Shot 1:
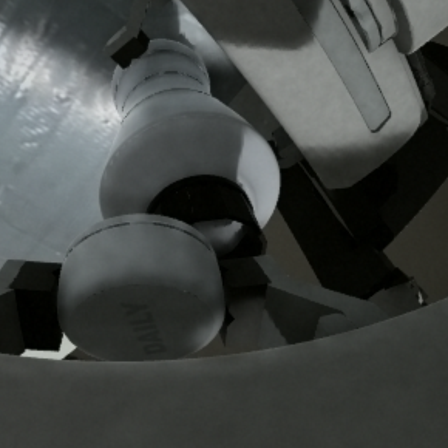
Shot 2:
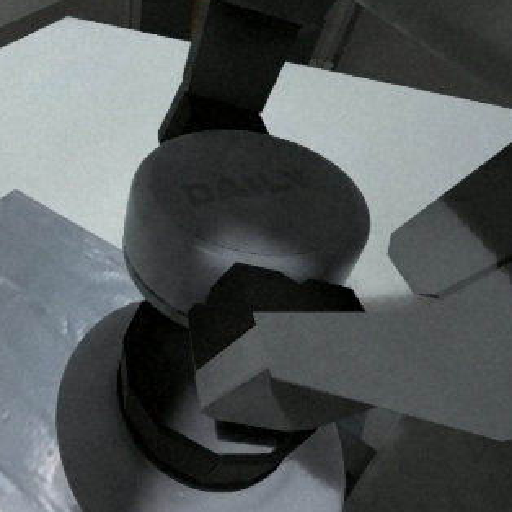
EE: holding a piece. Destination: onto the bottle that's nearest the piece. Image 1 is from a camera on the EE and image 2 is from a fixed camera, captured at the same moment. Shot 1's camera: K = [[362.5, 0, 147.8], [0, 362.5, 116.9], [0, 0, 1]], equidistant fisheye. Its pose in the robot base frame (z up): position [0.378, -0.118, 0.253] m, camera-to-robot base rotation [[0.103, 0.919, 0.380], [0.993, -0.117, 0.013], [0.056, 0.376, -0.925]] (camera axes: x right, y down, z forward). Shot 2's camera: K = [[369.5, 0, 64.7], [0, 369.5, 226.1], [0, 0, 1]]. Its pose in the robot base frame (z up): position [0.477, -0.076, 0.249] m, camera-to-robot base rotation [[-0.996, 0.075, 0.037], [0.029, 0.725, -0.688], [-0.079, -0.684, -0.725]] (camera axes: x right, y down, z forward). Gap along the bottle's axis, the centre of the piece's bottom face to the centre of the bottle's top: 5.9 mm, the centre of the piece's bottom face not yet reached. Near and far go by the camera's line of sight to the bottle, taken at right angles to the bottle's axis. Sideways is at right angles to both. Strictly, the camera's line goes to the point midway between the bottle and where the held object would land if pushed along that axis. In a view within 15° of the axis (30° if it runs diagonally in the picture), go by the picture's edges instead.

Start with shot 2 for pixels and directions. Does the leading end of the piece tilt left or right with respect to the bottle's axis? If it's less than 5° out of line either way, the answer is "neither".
neither

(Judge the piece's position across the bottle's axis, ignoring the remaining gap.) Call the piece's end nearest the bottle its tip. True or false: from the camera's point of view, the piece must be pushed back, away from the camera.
False

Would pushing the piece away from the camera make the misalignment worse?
Yes
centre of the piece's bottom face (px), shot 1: [139, 272]
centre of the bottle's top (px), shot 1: [209, 261]
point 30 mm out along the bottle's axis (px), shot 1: [233, 349]
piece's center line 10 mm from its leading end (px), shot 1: [140, 301]
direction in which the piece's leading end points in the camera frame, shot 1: [-0.04, -0.37, 0.93]
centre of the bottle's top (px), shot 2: [217, 357]
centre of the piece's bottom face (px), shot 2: [219, 253]
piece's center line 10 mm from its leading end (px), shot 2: [232, 219]
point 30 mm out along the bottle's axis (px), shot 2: [270, 255]
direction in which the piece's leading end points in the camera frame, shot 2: [0.07, 0.70, 0.71]
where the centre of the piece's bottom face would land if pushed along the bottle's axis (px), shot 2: [213, 270]
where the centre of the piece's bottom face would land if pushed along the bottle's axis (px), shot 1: [139, 257]

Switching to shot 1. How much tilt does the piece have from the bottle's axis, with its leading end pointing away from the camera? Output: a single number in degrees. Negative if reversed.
0.7
